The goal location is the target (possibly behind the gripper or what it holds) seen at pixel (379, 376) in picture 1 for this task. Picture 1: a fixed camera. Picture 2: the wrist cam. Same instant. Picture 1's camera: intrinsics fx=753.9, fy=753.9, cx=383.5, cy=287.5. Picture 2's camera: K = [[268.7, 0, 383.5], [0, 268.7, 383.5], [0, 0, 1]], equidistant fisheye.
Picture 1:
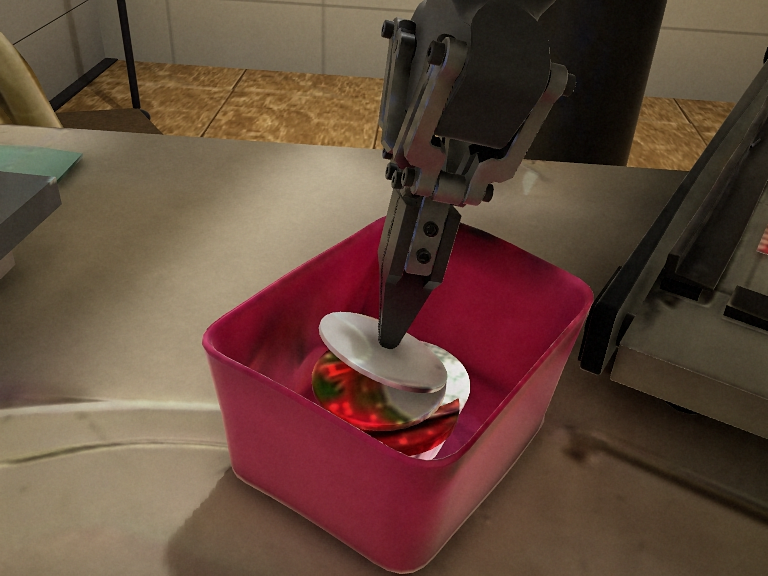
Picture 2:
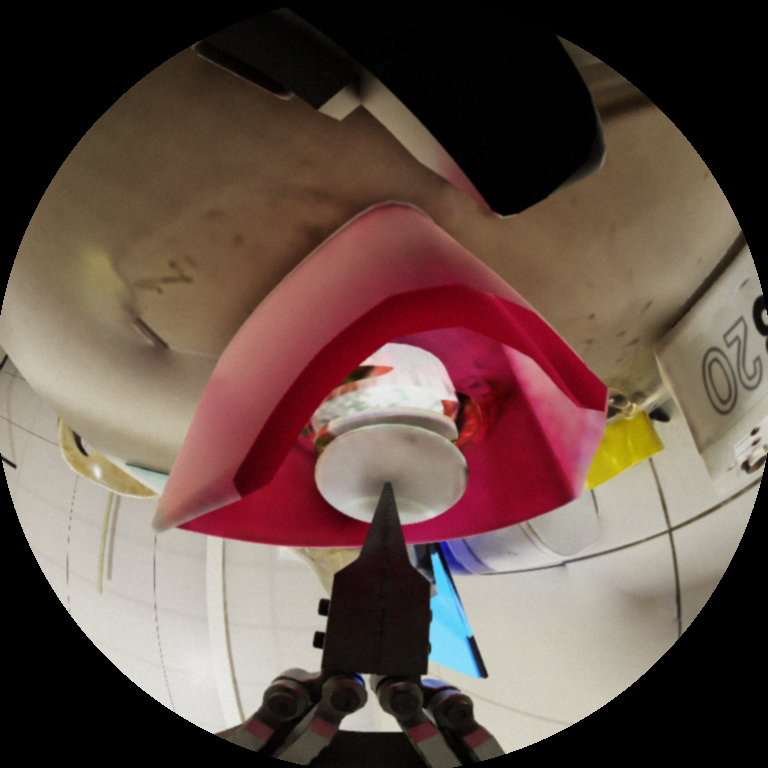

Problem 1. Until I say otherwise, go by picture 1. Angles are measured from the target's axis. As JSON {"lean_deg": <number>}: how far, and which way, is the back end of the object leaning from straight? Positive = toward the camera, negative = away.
{"lean_deg": -15.3}

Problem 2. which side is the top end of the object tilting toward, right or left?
right

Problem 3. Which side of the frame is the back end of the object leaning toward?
Right

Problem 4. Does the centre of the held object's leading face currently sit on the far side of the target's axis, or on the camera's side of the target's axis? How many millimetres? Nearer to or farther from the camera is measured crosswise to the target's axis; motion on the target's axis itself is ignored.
0 mm

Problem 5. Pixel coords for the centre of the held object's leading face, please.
x=382, y=353

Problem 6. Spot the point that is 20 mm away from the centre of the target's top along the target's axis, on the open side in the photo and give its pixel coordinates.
x=381, y=336

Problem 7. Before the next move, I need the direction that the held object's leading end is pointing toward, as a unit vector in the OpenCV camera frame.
[-0.41, 0.86, 0.31]

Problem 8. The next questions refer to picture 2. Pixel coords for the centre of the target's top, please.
x=386, y=450

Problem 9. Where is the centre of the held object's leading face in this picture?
x=391, y=482

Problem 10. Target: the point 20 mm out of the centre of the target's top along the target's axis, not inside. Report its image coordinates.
x=392, y=504

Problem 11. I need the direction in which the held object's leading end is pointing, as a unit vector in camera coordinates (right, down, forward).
[0.04, -0.50, 0.87]

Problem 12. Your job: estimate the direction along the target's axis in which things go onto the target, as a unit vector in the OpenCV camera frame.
[-0.09, -0.81, 0.58]

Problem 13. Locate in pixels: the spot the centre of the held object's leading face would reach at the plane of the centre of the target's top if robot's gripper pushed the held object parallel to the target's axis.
x=388, y=450

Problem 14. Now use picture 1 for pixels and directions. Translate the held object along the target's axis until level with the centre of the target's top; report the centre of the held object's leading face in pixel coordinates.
x=381, y=377
